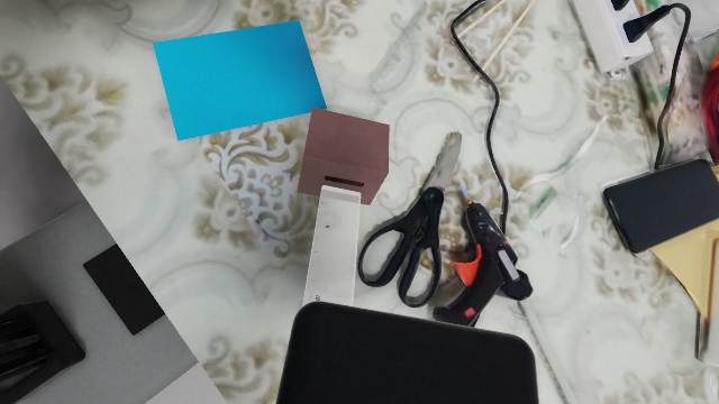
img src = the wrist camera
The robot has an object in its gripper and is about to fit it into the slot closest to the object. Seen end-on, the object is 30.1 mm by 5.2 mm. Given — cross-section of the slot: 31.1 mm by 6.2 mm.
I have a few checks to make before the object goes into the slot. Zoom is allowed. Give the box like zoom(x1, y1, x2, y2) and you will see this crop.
zoom(260, 130, 430, 300)
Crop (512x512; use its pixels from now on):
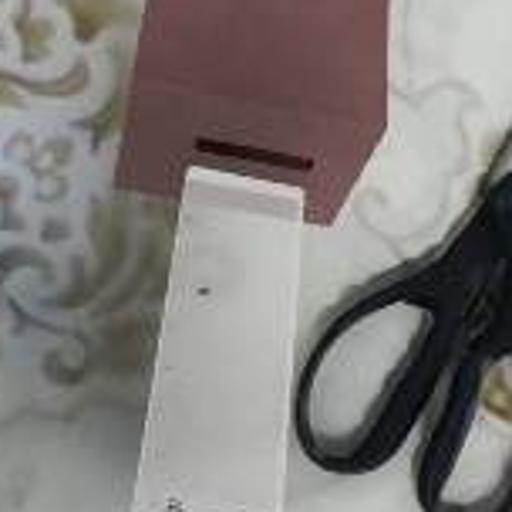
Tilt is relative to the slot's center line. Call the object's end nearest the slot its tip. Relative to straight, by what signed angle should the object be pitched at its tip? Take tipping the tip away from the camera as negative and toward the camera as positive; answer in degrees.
+5°
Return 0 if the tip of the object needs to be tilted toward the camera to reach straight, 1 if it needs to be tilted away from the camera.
0
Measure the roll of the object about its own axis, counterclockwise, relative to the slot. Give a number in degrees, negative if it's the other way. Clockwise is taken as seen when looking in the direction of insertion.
0
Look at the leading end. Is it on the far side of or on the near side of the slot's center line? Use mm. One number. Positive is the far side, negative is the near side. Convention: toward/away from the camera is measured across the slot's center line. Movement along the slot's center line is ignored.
0.7
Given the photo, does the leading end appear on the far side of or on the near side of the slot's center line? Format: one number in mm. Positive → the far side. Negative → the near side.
0.7
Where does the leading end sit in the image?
(245, 182)
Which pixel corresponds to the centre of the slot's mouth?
(254, 154)
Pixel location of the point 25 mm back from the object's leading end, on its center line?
(236, 264)
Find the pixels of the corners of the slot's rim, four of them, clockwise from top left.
(197, 136), (315, 159), (309, 172), (193, 149)
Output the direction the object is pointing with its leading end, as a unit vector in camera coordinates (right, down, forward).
[0.06, -0.81, 0.59]
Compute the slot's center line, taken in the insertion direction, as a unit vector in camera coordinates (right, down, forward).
[0.06, -0.86, 0.51]
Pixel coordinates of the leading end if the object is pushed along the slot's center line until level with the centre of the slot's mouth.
(248, 155)
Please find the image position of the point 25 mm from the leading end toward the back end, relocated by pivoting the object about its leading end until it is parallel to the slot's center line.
(236, 269)
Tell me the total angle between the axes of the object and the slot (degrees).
5°
